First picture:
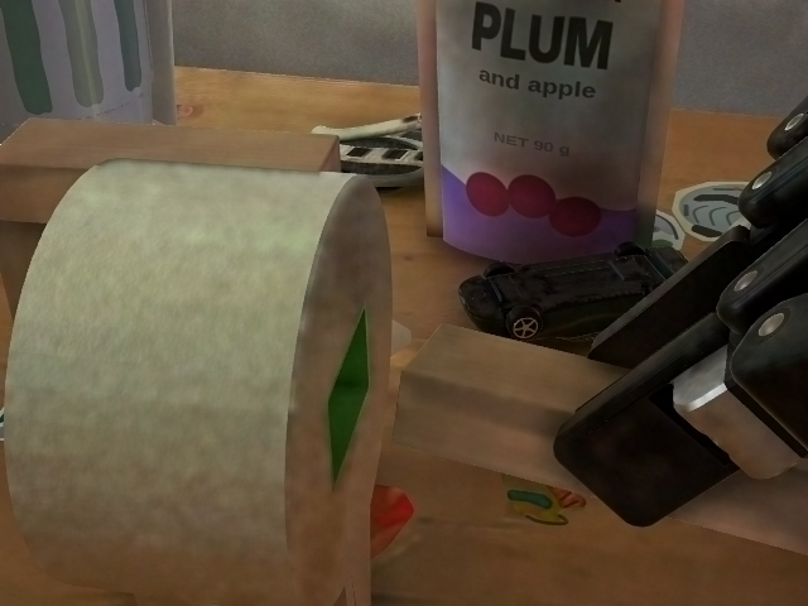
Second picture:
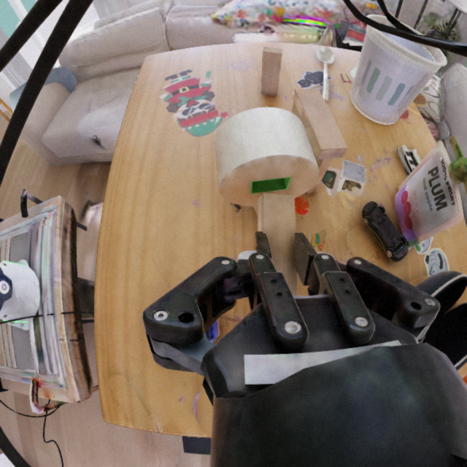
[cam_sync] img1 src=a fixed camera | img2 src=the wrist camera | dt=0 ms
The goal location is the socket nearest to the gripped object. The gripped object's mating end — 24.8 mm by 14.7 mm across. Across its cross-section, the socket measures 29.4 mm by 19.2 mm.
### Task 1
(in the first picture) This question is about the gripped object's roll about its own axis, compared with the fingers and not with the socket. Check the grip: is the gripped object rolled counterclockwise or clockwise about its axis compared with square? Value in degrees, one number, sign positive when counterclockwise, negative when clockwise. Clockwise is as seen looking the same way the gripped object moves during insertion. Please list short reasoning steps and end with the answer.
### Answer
Across its leading end, its midline runs from [411, 415] to [421, 344]
Square in the fingers, that would run from [414, 412] to [419, 347]
So it's rolled about 10° clockwise
So: -10
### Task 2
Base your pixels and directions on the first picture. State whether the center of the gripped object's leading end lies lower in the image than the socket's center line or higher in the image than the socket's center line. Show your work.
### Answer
Leading end at [416, 380], socket at [349, 393]
Gap along the axis ≈ 12.4 mm
Pushed straight in, it lands at [351, 373]
Its miss has a component of 19.9 px up in the image
Scale that way ≈ 5.41 px/mm
Offset = 19.9 / 5.41 = 3.7 mm
So: higher
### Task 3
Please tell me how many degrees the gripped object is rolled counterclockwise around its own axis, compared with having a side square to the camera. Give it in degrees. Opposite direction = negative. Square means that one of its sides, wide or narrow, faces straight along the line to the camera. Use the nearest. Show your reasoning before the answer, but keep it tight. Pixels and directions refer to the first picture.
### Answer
Across its leading end, its midline runs from [411, 415] to [421, 344]
Square to the camera, that would run from [407, 418] to [426, 341]
So it's rolled about 27° counterclockwise
So: 27
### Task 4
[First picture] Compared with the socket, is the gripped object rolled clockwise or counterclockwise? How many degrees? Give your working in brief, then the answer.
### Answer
Across its leading end, its midline runs from [411, 415] to [421, 344]
Matched to the socket, that would run from [414, 410] to [419, 348]
So it's rolled about 13° clockwise
So: 13° clockwise
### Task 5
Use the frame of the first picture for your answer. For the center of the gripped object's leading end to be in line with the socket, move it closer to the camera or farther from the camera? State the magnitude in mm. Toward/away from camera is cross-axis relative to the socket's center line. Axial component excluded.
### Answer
0.7 mm farther
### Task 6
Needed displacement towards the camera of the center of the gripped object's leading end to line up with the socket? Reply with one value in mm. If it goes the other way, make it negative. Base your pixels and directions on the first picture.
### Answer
-0.7
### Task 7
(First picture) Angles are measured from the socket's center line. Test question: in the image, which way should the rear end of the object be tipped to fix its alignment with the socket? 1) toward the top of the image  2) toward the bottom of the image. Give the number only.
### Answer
1
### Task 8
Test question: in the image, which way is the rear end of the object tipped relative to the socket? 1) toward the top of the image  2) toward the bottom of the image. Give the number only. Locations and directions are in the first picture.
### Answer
2
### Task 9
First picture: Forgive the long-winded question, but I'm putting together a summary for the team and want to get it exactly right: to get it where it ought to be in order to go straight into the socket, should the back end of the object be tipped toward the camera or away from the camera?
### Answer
Away
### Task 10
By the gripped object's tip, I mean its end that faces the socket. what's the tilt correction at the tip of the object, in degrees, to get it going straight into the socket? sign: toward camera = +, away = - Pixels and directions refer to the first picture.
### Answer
+4°
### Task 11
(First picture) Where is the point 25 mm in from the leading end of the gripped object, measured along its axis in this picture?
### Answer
[549, 414]
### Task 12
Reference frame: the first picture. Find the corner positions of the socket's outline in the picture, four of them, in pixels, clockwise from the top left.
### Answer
[364, 307], [368, 386], [334, 485], [327, 402]
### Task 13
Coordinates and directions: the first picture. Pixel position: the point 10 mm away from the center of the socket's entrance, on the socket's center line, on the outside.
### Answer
[402, 399]
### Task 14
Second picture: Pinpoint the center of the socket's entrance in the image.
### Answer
[270, 185]
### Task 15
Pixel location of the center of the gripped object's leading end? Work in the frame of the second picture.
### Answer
[275, 197]
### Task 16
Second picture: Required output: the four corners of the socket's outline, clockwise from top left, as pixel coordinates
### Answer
[252, 181], [289, 177], [286, 189], [251, 193]
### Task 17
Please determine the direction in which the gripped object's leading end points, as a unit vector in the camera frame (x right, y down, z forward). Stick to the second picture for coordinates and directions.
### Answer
[0.02, -0.97, 0.22]
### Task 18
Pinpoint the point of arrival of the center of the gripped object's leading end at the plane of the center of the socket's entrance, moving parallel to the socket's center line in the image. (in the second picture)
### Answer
[272, 183]
